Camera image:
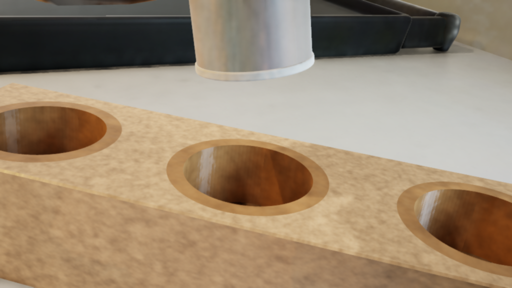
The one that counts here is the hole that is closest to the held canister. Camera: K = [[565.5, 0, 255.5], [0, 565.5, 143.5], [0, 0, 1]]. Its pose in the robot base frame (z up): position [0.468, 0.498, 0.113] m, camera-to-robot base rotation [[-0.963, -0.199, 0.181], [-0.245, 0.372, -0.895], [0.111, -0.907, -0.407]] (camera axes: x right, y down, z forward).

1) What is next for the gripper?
Tilt the held canister's upper end 11° right and 2° toward the camera, pivoting on its lower end. Then slide it straight in.
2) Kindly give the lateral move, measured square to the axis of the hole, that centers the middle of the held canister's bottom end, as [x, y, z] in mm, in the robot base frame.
[-2.0, 1.2, 0.0]
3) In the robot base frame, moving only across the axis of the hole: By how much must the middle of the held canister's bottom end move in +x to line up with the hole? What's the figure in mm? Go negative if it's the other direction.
-2.0
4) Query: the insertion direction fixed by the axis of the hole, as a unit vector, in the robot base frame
[0.00, 0.00, -1.00]
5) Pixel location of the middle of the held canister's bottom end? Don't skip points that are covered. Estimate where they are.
(255, 65)
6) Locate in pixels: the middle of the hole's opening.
(248, 172)
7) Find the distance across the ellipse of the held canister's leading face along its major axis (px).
119 px
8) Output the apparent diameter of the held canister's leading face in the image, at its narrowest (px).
28 px
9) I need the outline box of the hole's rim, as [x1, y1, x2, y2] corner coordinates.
[183, 144, 312, 206]
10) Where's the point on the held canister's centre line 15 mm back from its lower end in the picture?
(250, 10)
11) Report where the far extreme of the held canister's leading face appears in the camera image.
(257, 52)
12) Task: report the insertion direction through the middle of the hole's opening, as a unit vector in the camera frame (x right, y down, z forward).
[-0.11, 0.91, 0.41]
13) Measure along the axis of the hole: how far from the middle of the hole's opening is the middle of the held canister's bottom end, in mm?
32.2 mm
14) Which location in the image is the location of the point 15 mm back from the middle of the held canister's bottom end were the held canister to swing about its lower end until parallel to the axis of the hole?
(261, 11)
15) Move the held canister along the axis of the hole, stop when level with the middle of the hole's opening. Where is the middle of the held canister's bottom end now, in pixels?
(243, 169)
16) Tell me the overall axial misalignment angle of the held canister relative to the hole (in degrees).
11°
